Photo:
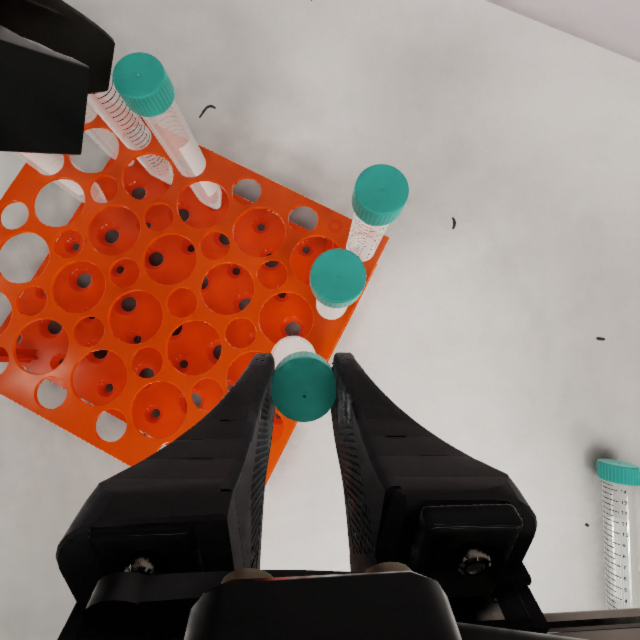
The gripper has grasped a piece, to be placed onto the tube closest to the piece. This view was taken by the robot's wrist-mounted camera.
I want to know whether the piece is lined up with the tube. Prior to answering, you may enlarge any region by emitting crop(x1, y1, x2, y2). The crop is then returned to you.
crop(190, 270, 370, 450)
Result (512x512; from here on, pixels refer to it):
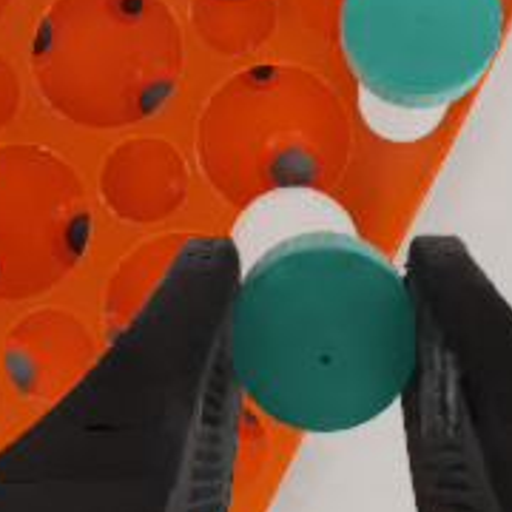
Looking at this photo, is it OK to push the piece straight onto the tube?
Not yet. Tilt the piece's tail end 4° left and 11° up in the image, pivoting on its leading end. Shift the piece 4.0 mm left and 8.1 mm up in the image. Then slide it straight on.
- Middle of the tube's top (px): x=293, y=252
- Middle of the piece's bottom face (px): x=323, y=318
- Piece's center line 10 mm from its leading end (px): x=324, y=340
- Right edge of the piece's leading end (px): x=412, y=317
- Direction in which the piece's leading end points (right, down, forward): [-0.07, -0.06, 1.00]
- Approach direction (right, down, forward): [-0.01, 0.14, 0.99]
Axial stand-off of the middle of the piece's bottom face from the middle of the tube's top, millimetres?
Unclear from nearly end-on: roughly 0 to 13 mm. A side view would help.
